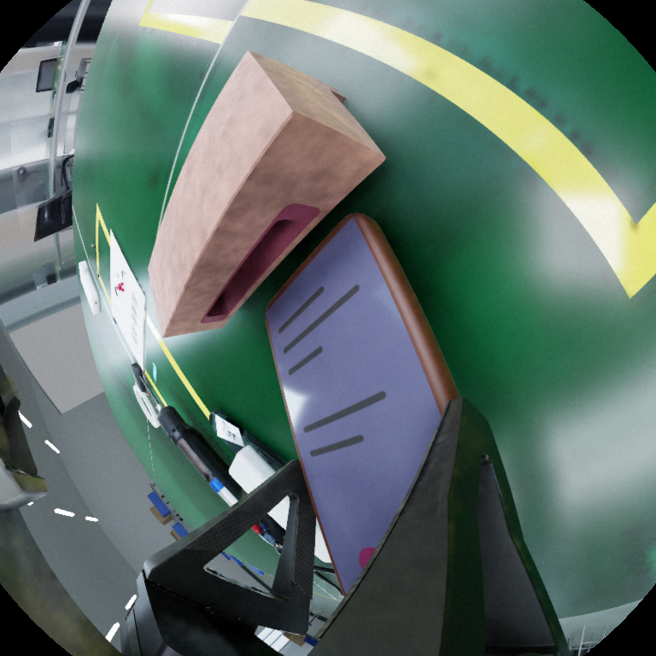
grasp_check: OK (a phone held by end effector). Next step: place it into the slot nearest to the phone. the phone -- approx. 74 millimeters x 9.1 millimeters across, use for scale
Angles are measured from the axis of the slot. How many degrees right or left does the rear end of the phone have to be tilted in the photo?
6° right.
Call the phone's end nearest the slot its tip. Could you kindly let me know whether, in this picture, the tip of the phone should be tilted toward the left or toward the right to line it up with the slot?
The tip should be tilted toward the left.
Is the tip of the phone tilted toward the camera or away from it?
away
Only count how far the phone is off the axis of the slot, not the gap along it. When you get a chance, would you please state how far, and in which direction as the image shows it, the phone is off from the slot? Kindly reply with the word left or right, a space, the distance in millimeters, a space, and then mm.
right 27.9 mm
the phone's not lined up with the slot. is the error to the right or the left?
to the right
